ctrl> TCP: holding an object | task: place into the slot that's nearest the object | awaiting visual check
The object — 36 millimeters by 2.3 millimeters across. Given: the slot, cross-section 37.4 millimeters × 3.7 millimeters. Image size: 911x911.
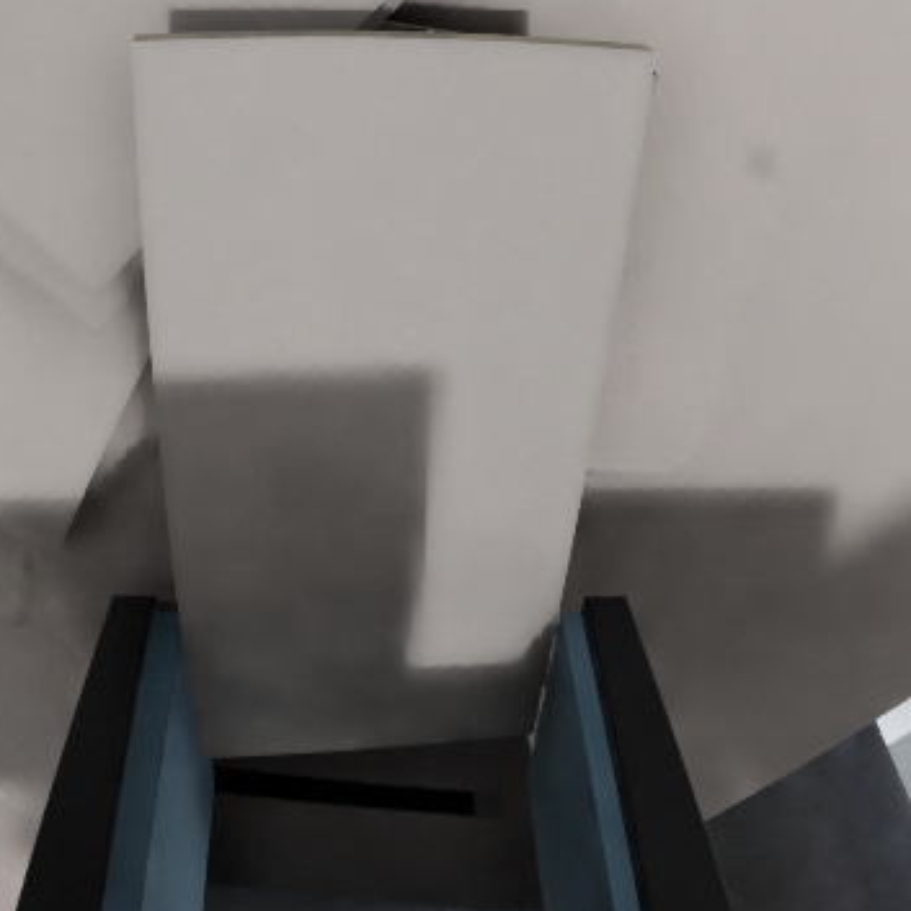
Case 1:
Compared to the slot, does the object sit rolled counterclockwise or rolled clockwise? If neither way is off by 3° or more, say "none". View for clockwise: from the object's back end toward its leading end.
Counterclockwise

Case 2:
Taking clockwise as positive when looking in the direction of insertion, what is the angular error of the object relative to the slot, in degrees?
-6.1°

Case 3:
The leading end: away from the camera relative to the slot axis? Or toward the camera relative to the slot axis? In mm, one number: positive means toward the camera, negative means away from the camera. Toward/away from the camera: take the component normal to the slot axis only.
3.9

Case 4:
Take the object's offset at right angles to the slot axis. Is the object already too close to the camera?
Yes

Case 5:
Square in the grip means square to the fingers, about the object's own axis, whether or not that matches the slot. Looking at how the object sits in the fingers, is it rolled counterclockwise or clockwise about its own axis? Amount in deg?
Counterclockwise, 6.4°

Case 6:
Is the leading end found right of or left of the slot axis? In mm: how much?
Right, 3.4 mm

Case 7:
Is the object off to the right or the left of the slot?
It's off to the right.

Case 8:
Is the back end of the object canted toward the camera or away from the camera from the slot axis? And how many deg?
Toward, 2.5°

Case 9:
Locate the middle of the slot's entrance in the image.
[323, 791]

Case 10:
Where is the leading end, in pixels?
[367, 740]

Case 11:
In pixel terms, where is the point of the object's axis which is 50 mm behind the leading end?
[386, 318]

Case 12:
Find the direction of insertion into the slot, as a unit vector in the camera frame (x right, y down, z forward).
[-0.20, 0.81, 0.55]

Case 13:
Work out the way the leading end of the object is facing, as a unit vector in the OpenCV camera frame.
[-0.06, 0.81, 0.58]

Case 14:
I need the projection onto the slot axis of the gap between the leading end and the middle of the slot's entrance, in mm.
15.5 mm

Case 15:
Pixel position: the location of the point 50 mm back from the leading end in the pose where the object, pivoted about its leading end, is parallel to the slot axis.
[477, 322]

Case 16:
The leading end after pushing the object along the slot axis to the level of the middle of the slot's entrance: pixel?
[345, 822]

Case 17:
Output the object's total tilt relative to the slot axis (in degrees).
8.3°
